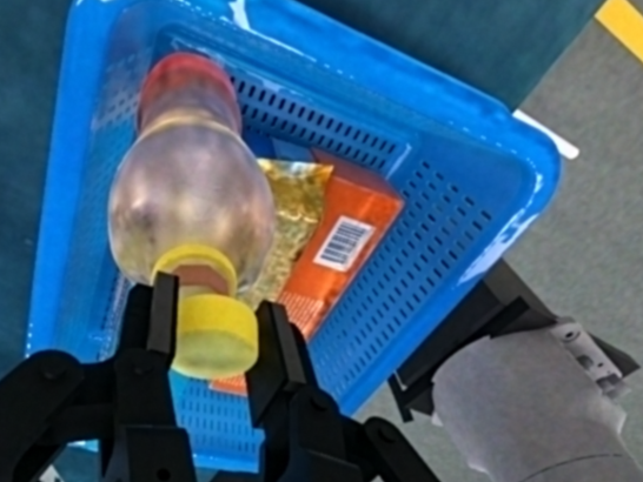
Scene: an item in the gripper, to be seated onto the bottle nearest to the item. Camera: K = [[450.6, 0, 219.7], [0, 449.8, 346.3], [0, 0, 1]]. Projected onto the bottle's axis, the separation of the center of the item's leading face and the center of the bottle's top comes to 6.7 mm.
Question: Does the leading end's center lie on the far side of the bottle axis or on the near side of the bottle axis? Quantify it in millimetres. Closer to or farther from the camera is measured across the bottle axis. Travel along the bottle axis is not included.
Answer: 0 mm

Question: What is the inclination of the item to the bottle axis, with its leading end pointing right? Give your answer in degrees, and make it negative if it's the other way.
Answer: 4.8

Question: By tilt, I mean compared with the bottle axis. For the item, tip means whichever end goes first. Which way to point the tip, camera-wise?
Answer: Away from the camera.

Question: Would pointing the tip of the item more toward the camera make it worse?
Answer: Yes
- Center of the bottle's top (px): (194, 310)
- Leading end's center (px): (211, 321)
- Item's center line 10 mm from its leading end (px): (210, 347)
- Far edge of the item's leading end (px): (212, 346)
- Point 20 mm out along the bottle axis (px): (196, 352)
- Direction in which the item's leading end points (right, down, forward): [0.02, -0.84, 0.54]
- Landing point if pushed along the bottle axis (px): (210, 308)
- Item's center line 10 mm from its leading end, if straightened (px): (212, 343)
